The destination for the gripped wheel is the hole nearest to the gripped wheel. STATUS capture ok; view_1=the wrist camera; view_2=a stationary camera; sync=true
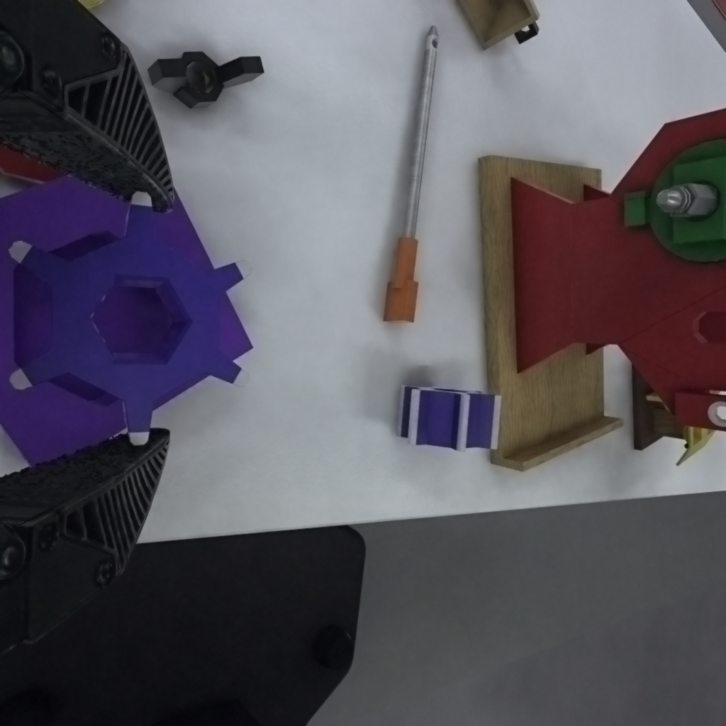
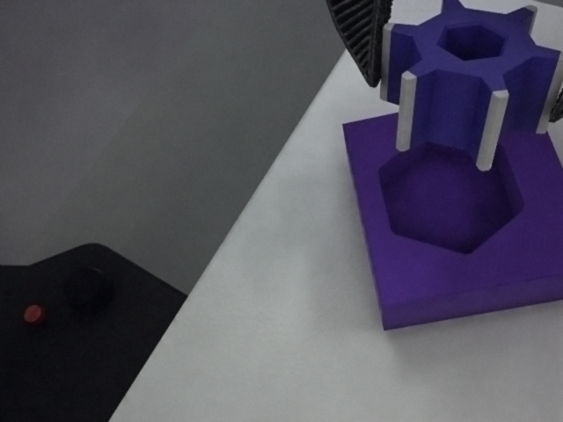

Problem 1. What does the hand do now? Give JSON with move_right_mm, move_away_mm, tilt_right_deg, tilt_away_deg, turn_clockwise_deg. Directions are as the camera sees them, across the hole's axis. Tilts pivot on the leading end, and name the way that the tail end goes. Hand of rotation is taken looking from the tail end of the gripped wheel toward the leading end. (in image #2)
{"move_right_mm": -0.7, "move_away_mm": -5.5, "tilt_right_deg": -2, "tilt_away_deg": -14, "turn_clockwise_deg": 0}
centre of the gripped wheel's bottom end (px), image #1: x=133, y=320
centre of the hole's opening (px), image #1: x=104, y=319
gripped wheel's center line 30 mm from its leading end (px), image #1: x=138, y=320
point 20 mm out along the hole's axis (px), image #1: x=118, y=319
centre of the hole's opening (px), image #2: x=448, y=188
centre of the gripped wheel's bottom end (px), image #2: x=459, y=113
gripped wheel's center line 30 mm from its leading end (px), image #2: x=470, y=54
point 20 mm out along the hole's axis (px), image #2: x=450, y=167
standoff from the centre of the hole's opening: 0.0570 m
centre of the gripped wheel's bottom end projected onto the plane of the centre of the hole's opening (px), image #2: x=451, y=179
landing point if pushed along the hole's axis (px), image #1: x=90, y=319
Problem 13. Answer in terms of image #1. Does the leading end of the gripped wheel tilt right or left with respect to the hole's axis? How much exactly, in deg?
right, 14°
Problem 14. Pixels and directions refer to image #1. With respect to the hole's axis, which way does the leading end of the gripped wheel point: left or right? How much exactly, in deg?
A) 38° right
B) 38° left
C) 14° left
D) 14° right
D
